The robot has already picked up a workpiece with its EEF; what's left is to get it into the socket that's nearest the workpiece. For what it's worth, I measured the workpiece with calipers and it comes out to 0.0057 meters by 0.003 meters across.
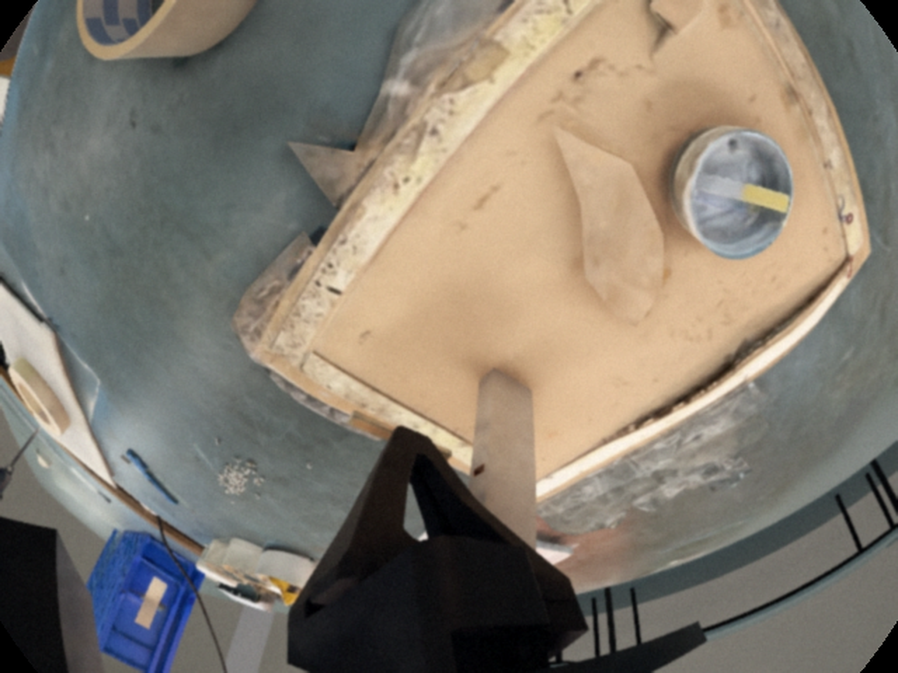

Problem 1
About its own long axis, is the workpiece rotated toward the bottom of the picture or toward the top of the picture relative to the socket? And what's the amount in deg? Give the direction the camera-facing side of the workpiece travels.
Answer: Hard to tell from this view: probably between 25 deg up and 22 deg down. I'd look again from closer, or from another side.
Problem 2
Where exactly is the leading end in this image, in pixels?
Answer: (448, 456)
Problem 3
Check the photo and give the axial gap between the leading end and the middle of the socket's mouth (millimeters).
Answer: 15.9
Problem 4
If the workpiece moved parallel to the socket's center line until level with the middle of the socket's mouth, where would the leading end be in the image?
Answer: (479, 471)
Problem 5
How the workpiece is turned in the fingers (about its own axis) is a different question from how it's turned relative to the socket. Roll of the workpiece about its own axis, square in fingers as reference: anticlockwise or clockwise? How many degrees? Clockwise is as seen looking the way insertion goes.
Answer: Hard to tell from this view: somewhere between 30 deg clockwise and 17 deg anticlockwise. A closer look or another angle would help.
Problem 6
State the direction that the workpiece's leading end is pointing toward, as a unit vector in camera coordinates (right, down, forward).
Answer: [0.79, 0.46, 0.40]
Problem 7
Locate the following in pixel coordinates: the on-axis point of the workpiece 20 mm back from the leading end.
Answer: (406, 440)
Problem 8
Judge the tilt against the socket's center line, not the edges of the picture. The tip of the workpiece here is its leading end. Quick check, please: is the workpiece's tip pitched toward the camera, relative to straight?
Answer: No
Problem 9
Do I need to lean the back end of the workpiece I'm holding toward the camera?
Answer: No.
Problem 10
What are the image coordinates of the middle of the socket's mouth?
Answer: (478, 470)
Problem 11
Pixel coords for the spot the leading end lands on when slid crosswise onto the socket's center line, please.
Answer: (448, 456)
